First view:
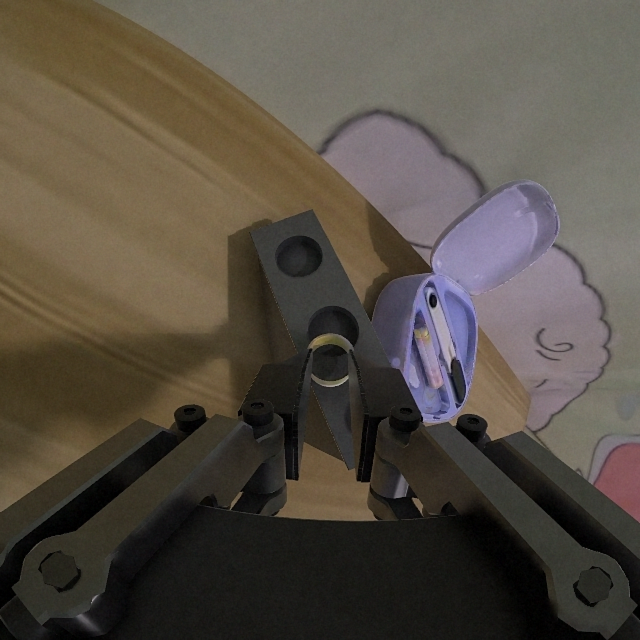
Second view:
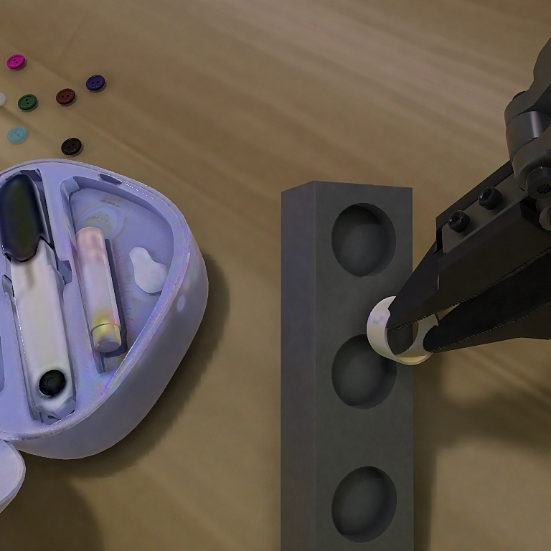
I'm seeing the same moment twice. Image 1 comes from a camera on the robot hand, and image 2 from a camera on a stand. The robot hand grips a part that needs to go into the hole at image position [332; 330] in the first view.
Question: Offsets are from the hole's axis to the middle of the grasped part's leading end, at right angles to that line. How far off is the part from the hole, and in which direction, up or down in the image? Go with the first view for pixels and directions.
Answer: 16.1 mm down

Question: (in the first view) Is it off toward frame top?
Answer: No

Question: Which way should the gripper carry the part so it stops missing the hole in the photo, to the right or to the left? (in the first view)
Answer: It should carry it to the right.

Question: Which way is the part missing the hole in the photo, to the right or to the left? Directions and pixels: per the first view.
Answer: It's missing it to the left.

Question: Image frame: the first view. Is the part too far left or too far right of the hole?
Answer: left

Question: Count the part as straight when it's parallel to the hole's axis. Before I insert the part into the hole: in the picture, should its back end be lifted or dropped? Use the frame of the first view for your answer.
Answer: Dropped

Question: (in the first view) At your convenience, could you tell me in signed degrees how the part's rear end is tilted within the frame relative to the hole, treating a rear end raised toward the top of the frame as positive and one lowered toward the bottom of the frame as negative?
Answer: +6°

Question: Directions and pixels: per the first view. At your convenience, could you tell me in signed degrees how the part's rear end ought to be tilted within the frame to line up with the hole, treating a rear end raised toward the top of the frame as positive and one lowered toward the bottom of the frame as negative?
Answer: -6°
